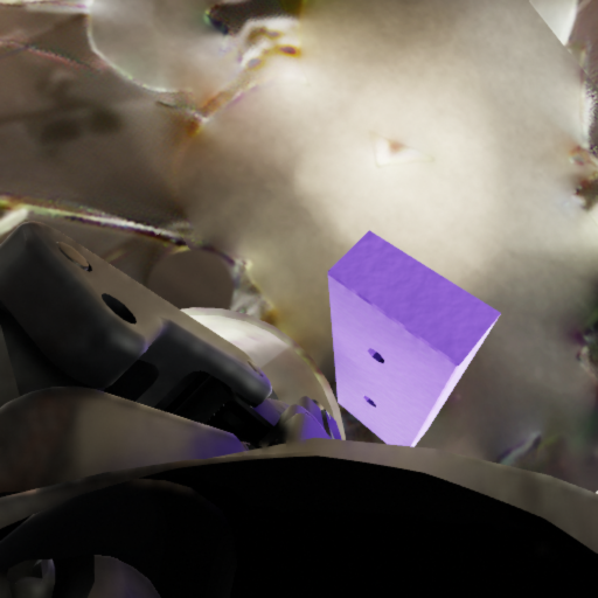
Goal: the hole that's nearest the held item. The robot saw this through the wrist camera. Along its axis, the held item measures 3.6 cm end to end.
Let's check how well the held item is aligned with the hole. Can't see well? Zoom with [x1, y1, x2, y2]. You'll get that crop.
[280, 310, 410, 440]
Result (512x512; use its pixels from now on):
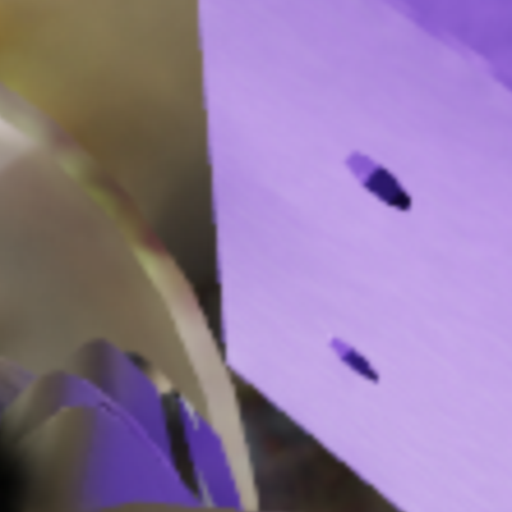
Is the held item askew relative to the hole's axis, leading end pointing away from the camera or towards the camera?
away
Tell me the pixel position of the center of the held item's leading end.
[147, 372]
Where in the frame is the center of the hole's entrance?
[377, 180]
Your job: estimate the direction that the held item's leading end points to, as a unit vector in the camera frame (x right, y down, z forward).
[0.63, -0.64, 0.43]
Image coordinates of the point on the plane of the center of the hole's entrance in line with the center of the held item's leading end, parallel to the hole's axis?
[341, 158]
